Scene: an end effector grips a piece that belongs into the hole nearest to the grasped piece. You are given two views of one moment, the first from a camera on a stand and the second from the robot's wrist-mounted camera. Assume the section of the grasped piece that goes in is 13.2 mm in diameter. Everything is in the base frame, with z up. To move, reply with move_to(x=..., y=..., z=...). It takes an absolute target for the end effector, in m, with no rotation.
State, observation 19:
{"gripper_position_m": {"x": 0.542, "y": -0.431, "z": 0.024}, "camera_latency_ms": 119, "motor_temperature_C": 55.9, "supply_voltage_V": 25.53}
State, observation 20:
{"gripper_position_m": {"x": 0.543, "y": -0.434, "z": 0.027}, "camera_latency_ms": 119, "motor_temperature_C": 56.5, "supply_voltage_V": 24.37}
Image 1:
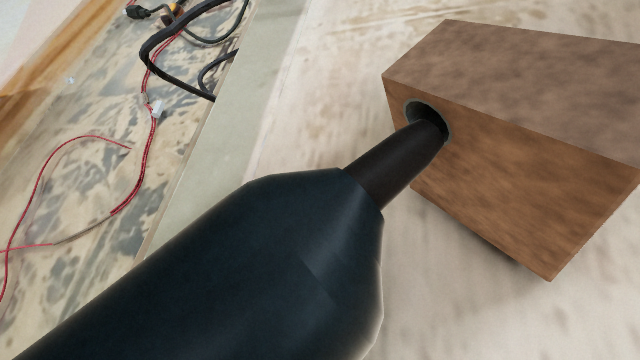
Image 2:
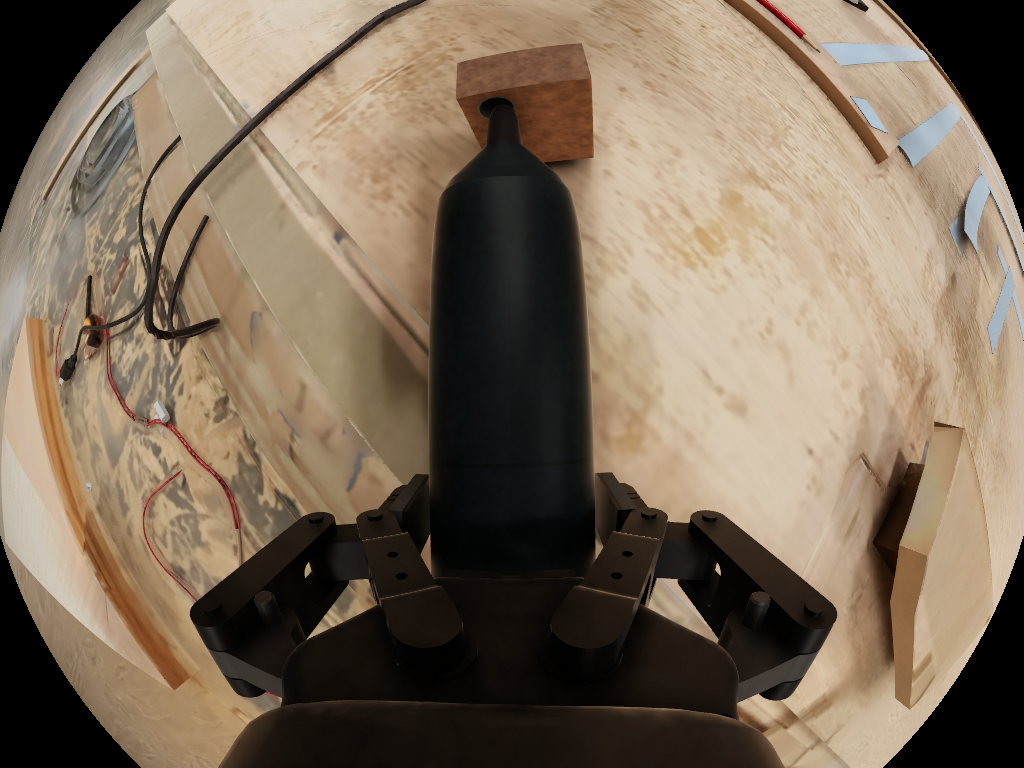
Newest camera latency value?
119 ms

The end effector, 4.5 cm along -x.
move_to(x=0.498, y=-0.434, z=0.027)
